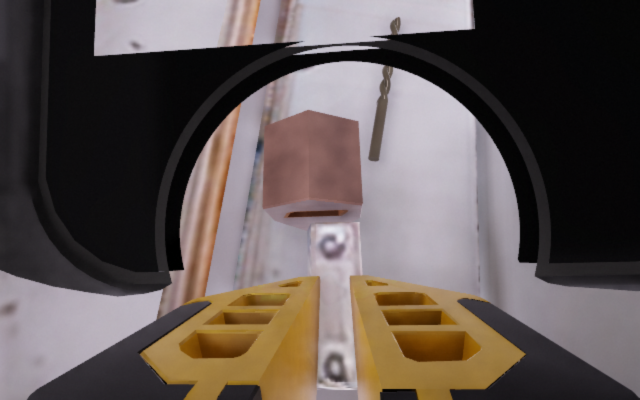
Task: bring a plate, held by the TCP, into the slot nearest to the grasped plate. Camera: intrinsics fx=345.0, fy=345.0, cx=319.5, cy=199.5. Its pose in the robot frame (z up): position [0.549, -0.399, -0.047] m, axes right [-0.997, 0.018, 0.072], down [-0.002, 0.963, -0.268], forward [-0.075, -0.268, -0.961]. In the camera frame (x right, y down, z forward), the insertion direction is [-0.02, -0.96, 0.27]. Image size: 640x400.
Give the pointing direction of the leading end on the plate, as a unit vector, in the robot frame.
[-0.01, -1.00, -0.10]
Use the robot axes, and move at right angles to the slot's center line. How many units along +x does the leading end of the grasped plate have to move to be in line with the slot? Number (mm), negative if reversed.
5.6
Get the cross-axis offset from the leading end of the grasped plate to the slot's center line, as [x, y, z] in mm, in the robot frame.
[5.6, 0.0, -0.2]
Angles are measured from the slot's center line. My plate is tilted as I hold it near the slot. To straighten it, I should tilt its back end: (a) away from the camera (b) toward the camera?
a
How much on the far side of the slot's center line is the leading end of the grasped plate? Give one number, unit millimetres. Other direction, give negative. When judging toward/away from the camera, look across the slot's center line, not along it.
0.3
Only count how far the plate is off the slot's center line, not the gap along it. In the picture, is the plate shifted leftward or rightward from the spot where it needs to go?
It's shifted rightward.
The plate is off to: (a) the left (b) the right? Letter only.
b
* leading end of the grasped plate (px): (332, 223)
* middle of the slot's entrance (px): (314, 213)
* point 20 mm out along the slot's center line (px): (315, 278)
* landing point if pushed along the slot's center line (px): (332, 213)
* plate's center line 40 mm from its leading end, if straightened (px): (336, 361)
